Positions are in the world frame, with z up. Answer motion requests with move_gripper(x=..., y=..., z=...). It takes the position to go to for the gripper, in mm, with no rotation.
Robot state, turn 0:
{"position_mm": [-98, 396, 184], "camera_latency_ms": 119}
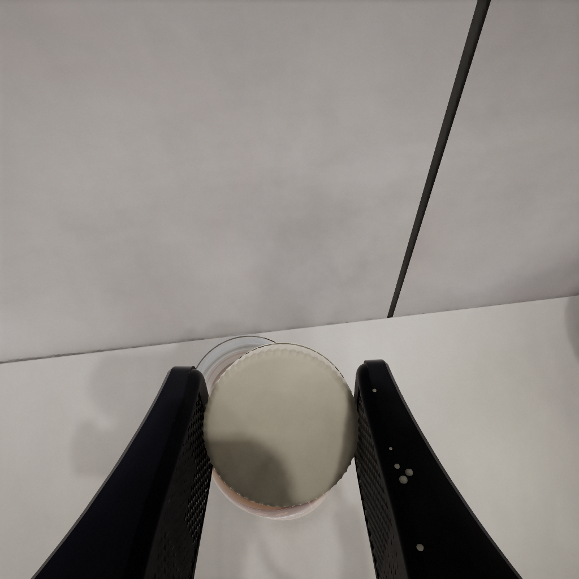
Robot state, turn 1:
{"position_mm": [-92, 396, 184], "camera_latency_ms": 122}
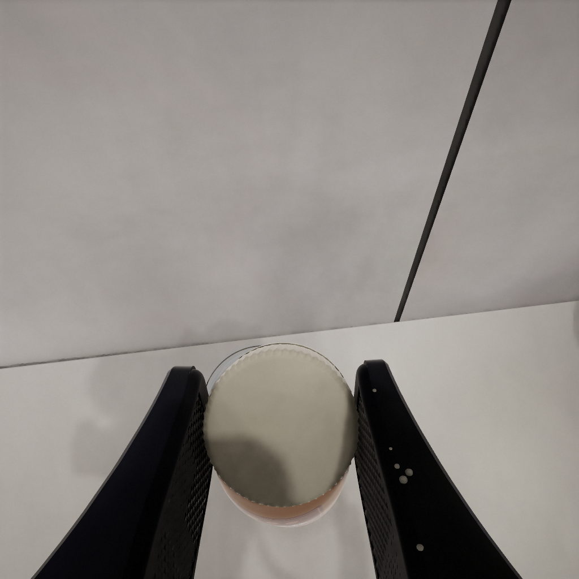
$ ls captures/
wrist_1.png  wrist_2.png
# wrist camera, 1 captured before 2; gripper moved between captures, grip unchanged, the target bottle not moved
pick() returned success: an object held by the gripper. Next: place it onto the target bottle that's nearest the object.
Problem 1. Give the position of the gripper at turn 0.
[-98, 396, 184]
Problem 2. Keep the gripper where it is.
move_gripper(x=-92, y=396, z=184)
